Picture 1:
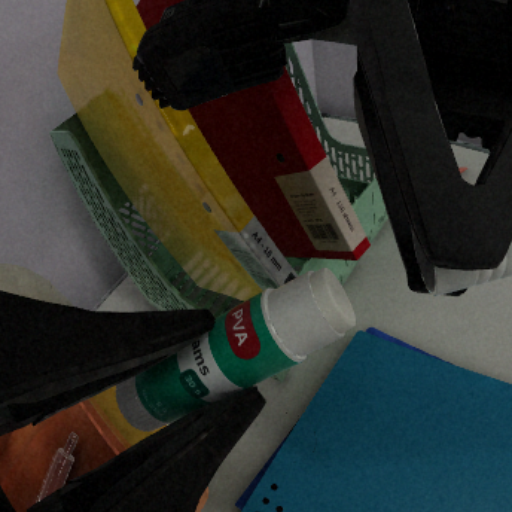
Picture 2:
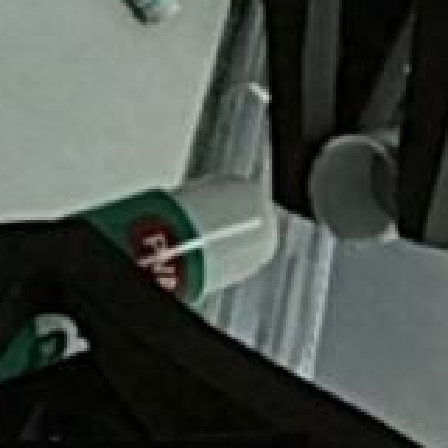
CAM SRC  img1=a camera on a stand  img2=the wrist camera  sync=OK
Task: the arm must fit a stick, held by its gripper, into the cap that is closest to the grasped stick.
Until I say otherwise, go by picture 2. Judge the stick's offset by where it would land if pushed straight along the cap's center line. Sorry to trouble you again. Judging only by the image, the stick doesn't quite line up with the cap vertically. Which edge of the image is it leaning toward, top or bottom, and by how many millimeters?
Bottom, 1 mm
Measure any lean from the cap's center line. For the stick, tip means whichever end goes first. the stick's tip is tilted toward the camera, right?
yes
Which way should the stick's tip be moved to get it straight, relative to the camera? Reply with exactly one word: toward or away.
away
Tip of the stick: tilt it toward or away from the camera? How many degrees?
Away, 14°
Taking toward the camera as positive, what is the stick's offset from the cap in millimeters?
-8 mm
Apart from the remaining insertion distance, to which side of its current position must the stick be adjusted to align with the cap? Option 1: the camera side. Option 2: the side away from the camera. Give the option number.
1
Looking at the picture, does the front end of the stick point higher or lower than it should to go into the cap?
higher
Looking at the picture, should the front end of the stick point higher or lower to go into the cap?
lower
